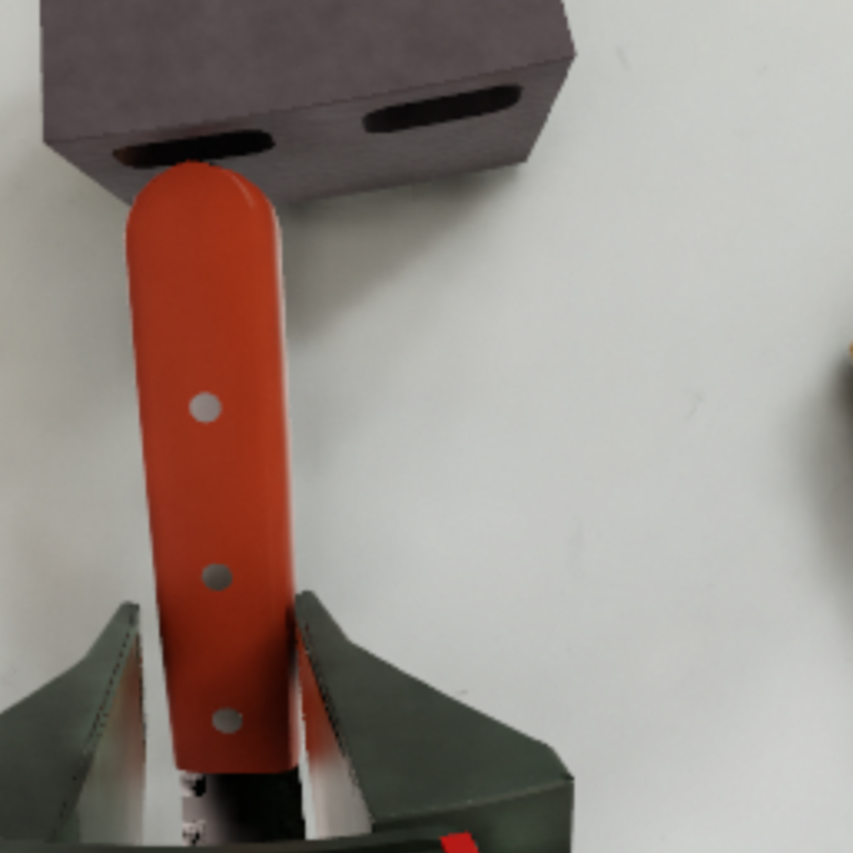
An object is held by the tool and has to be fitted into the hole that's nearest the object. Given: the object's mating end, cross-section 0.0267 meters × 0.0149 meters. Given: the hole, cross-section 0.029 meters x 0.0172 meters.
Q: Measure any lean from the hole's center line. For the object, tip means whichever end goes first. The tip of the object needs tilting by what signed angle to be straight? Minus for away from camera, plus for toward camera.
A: -6°
